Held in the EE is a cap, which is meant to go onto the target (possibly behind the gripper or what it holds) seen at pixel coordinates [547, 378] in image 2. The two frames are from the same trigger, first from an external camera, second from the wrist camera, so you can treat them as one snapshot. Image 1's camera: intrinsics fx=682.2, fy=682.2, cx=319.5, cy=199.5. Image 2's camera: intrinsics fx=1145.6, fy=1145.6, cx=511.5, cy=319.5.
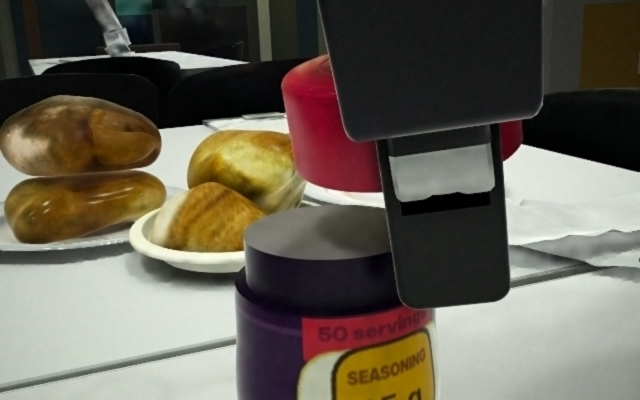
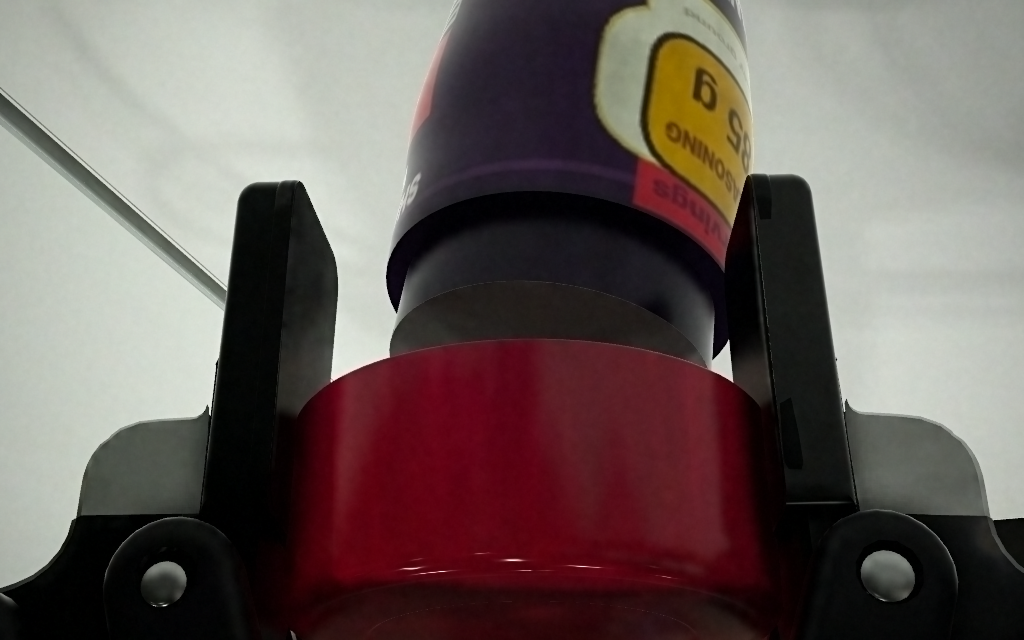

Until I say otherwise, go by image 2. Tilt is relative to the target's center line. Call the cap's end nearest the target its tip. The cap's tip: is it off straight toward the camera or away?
Toward, by 6°.

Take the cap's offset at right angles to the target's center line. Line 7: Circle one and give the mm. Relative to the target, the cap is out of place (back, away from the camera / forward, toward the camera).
Forward, toward the camera, 17.4 mm

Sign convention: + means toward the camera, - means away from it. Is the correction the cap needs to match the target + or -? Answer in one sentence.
The correction is -.

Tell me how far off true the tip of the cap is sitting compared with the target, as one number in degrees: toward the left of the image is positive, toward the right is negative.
8°
